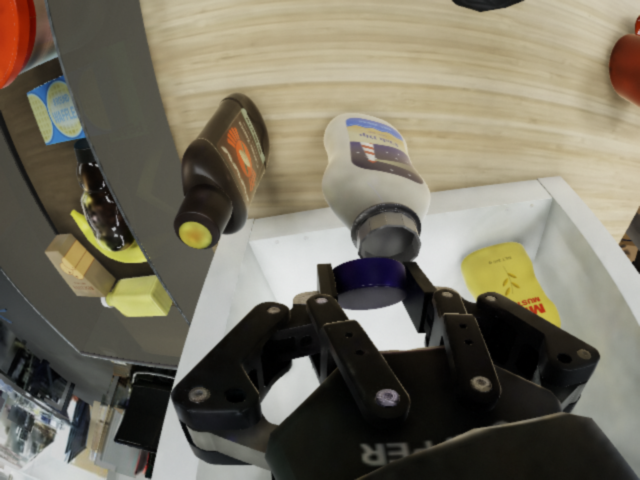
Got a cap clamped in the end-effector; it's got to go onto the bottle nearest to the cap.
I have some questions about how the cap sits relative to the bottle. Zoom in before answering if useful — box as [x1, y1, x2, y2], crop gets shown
[260, 170, 470, 380]
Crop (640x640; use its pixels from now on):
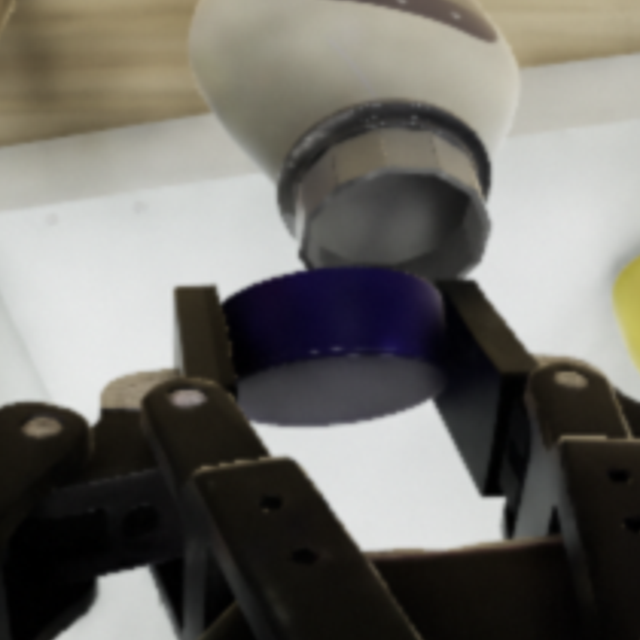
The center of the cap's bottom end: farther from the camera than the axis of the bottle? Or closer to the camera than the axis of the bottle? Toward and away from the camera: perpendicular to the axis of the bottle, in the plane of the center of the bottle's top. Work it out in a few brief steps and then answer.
Leading end at (326, 316), bottle at (396, 242)
Gap along the axis ≈ 10.5 mm
Pushed straight on, it lands at (321, 273)
Its miss has a component of 18.3 px farther from the camera
Scale that way ≈ 4.01 px/mm
Offset = 18.3 / 4.01 = 4.6 mm
=> farther
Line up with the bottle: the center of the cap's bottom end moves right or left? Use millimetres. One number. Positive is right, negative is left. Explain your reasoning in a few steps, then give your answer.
Leading end at (326, 316), bottle at (396, 242)
Gap along the axis ≈ 10.5 mm
Pushed straight on, it lands at (321, 273)
Its miss has a component of 78.8 px left
Scale that way ≈ 5.63 px/mm
Offset = 78.8 / 5.63 = 14.0 mm
=> +14.0
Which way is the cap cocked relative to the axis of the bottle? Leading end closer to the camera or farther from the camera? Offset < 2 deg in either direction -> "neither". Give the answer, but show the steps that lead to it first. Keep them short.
Leading end at (326, 316)
10 mm back along its center line: (331, 371)
If it were straight, that would be at (331, 361)
The difference has a component of 12.8 px farther from the camera
At about 3.8 px/mm, that's 12.8 / 3.8 = 3.4 mm
Its tail end leans asin(3.4 / 10) = 20° that way, so its leading end points closer to the camera
=> closer
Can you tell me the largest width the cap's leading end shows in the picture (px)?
234
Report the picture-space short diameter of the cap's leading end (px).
90
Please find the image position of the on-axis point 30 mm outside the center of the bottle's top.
(421, 375)
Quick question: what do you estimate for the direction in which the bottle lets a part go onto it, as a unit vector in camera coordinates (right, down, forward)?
[0.02, -0.66, 0.75]
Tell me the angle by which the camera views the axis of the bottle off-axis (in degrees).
44
